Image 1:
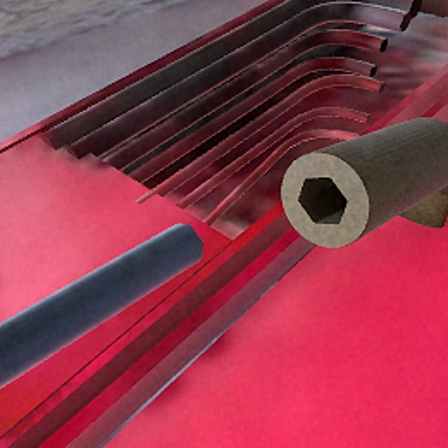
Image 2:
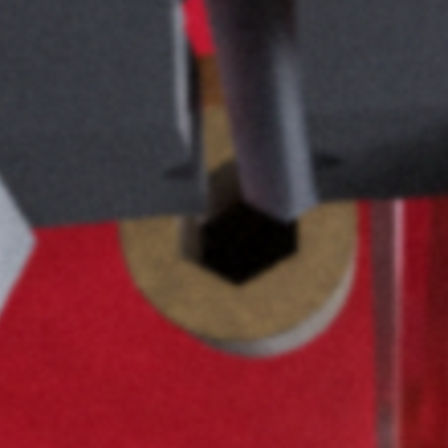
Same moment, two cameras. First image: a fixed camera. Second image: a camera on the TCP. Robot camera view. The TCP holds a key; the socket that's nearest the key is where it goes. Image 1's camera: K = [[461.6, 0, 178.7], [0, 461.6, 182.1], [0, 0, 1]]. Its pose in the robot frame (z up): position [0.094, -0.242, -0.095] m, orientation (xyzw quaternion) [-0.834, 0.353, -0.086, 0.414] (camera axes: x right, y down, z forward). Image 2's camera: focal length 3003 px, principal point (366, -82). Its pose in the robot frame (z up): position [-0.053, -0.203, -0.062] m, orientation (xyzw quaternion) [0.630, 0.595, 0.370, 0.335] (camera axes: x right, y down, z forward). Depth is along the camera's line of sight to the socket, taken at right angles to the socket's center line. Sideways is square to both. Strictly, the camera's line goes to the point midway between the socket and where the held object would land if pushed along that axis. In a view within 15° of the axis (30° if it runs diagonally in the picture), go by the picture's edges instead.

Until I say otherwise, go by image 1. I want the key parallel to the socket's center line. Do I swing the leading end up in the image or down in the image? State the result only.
Down

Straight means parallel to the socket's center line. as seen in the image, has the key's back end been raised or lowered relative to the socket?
it's been lowered.

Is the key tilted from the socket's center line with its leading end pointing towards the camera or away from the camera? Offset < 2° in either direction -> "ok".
Towards

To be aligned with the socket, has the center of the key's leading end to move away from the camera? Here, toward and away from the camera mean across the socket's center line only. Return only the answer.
No

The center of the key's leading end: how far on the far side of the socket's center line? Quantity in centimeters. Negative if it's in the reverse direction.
0.34
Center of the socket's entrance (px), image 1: (321, 200)
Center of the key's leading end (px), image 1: (189, 241)
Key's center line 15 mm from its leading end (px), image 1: (101, 294)
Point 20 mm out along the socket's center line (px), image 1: (247, 234)
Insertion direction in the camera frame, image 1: [0.74, -0.22, 0.63]
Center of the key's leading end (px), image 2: (286, 175)
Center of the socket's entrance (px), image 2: (237, 221)
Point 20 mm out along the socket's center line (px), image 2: (226, 200)
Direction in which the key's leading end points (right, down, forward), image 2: [0.02, 0.33, 0.94]
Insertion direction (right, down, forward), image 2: [-0.01, 0.17, 0.99]
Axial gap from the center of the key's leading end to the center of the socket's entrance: 2.76 cm
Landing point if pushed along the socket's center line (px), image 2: (293, 207)
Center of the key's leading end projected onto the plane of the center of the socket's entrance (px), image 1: (301, 194)

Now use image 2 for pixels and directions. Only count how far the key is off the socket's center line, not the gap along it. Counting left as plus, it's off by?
-4.0 mm
